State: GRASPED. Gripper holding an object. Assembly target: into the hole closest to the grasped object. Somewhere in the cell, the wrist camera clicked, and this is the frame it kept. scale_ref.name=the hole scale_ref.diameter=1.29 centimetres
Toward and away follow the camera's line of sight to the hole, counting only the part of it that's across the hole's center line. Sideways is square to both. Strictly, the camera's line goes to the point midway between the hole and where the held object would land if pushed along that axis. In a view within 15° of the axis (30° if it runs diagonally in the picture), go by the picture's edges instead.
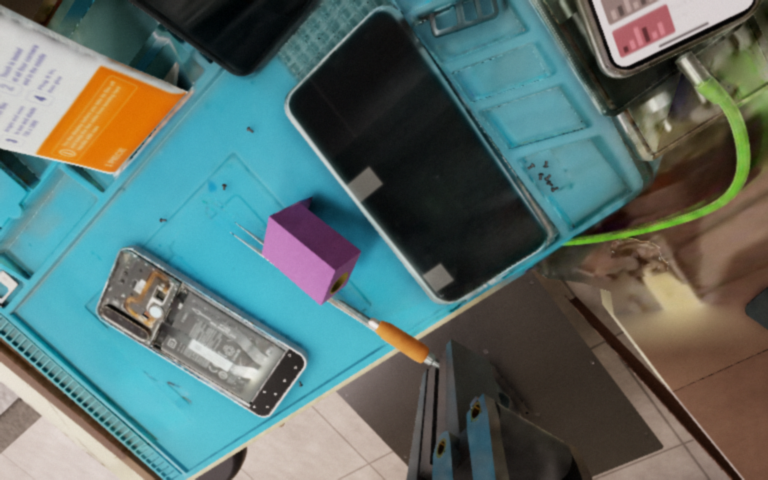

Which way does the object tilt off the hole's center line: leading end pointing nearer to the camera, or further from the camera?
nearer
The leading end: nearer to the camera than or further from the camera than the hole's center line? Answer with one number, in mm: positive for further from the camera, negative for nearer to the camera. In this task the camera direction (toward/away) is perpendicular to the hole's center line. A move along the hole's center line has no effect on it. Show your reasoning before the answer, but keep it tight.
Leading end at (337, 299), hole at (339, 283)
Gap along the axis ≈ 6.9 mm
Pushed straight in, it lands at (327, 291)
Its miss has a component of 3.6 px nearer to the camera
Scale that way ≈ 0.48 px/mm
Offset = 3.6 / 0.48 = 7.5 mm
Answer: -7.5
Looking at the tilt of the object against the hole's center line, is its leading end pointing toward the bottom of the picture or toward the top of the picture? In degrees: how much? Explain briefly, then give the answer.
Leading end at (337, 299)
50 mm back along its center line: (419, 352)
If it were straight, that would be at (413, 364)
The difference has a component of 12.8 px toward the top of the picture
At about 2.06 px/mm, that's 12.8 / 2.06 = 6.2 mm
Its tail end leans asin(6.2 / 50) = 7° that way, so its leading end points toward the bottom of the picture
Answer: down, 7°
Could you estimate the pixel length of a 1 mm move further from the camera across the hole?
0.5
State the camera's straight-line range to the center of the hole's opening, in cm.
18.2 cm
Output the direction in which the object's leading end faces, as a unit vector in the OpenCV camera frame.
[-0.85, -0.52, 0.07]
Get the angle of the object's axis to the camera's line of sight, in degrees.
84°
